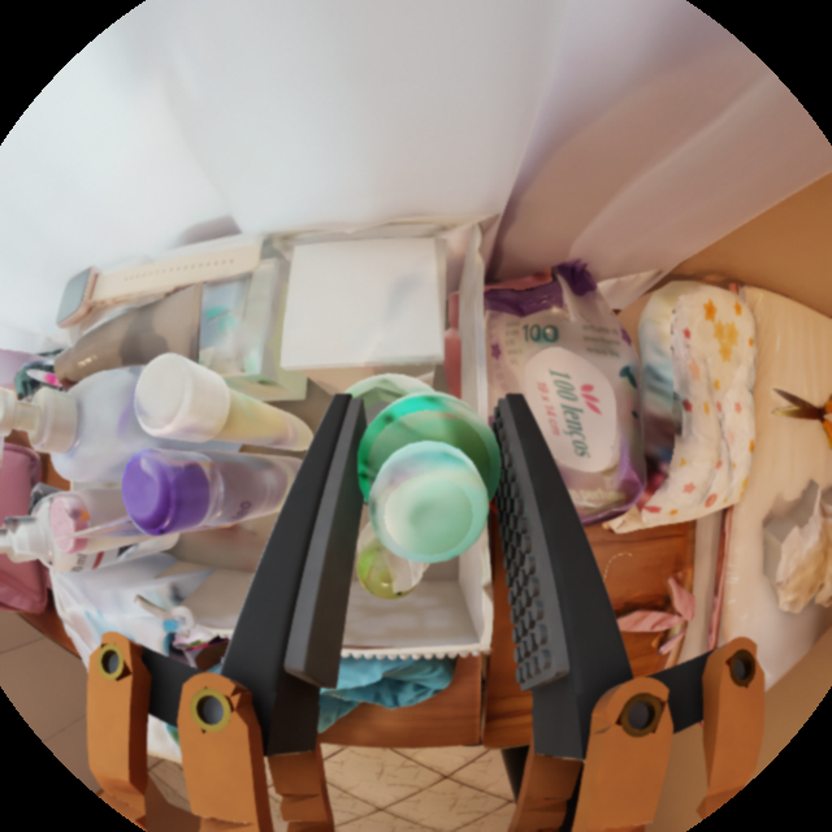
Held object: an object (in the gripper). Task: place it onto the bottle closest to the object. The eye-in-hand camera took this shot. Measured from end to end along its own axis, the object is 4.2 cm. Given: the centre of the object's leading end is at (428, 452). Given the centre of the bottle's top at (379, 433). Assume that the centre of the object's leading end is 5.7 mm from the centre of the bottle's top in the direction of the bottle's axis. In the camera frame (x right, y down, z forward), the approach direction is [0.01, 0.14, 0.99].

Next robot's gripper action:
Swing the object's tail end 15.4° up in the image, pivoting on its leading end. Move the object 14.2 mm left and 5.8 mm up in the image. Then push it straight on.
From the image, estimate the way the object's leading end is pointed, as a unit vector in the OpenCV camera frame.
[0.04, -0.13, 0.99]
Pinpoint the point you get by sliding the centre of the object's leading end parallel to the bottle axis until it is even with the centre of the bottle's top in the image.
(428, 453)
